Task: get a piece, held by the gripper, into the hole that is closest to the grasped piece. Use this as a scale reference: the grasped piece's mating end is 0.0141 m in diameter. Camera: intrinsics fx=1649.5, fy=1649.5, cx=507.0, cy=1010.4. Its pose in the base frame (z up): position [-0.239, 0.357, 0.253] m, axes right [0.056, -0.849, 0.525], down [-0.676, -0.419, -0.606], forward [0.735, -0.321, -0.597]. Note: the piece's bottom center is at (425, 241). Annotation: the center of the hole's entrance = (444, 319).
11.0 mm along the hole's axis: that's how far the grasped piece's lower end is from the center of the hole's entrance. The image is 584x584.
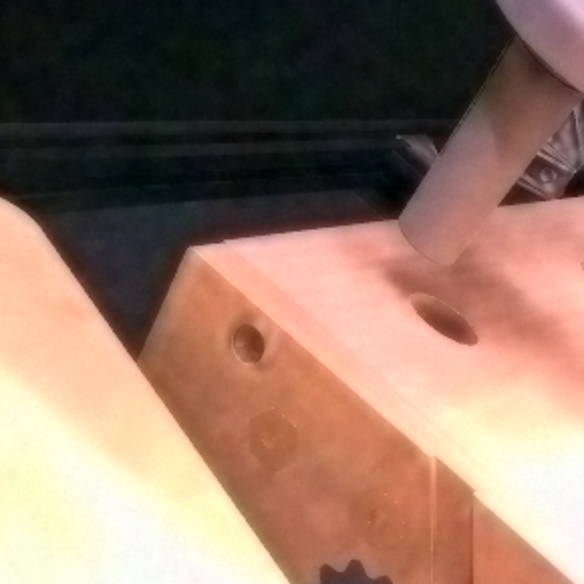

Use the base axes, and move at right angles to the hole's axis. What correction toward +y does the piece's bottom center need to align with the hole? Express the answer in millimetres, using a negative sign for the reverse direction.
-11

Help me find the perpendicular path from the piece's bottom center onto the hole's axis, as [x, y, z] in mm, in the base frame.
[-0.8, -10.9, 0.0]

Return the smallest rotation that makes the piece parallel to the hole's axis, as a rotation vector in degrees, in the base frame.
[-5, 5, 0]

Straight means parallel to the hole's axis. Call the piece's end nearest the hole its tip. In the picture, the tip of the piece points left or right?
left

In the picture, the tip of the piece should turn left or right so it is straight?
right

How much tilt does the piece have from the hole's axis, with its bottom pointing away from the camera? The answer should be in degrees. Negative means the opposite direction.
5

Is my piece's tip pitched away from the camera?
Yes.

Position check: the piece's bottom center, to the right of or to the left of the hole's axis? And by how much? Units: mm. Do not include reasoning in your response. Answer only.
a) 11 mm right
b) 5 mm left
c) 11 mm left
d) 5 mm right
c
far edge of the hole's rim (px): (450, 307)
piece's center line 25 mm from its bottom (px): (497, 137)
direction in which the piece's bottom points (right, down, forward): [-0.59, 0.51, 0.63]
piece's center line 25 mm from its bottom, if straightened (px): (489, 127)
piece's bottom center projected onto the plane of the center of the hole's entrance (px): (399, 288)
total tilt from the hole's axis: 7°
